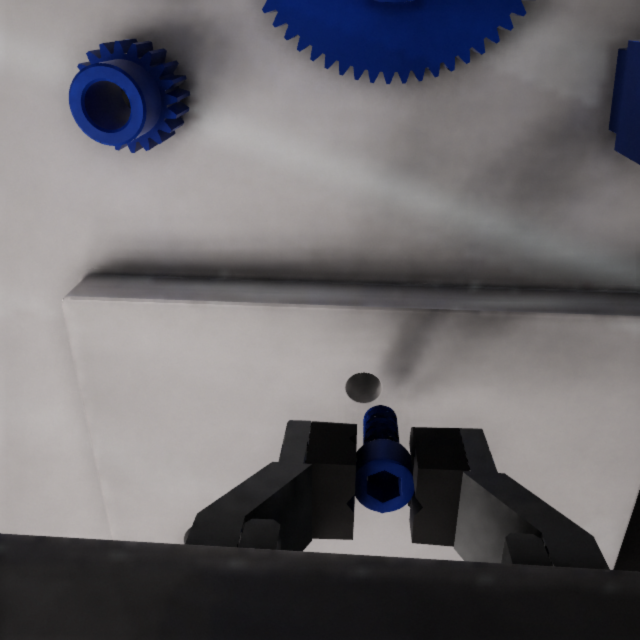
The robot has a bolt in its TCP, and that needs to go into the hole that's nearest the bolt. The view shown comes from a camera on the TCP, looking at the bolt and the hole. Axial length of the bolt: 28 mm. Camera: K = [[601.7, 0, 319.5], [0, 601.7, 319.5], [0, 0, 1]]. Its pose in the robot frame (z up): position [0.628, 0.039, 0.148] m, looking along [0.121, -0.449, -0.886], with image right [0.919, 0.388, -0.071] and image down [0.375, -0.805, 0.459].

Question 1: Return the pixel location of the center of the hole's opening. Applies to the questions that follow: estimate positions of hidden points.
(363, 388)

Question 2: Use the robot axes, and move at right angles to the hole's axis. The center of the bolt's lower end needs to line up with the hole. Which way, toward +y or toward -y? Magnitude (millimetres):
1.3 mm +y

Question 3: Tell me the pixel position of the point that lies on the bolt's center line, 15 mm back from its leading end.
(381, 451)

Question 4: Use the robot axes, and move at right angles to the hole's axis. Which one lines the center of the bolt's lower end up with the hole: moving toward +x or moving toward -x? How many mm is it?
5.0 mm -x

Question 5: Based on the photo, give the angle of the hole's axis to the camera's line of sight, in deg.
34

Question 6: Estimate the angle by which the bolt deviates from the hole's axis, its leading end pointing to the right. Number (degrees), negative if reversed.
0

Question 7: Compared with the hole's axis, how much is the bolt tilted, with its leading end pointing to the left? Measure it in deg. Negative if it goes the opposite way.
0

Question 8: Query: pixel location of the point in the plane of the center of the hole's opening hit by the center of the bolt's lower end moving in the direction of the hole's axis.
(379, 399)

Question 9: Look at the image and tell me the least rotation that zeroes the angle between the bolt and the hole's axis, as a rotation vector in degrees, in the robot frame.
[8, 3, 0]

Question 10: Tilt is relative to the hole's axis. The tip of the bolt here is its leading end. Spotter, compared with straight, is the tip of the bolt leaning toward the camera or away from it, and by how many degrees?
Away from the camera, 9°

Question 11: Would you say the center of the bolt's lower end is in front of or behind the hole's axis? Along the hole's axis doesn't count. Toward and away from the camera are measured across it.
Behind

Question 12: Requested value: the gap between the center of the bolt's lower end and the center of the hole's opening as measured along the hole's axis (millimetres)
8.4

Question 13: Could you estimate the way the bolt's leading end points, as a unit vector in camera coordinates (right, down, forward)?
[0.07, -0.32, 0.95]

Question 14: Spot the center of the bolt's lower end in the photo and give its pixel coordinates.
(380, 419)

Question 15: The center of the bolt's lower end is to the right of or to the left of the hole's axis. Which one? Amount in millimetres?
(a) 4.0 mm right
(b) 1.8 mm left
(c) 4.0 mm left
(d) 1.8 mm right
a

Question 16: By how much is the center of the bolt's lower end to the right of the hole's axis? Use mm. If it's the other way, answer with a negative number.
4.0

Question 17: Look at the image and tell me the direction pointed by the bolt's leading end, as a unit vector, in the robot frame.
[0.06, -0.14, -0.99]

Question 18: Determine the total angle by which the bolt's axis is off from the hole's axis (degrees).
9
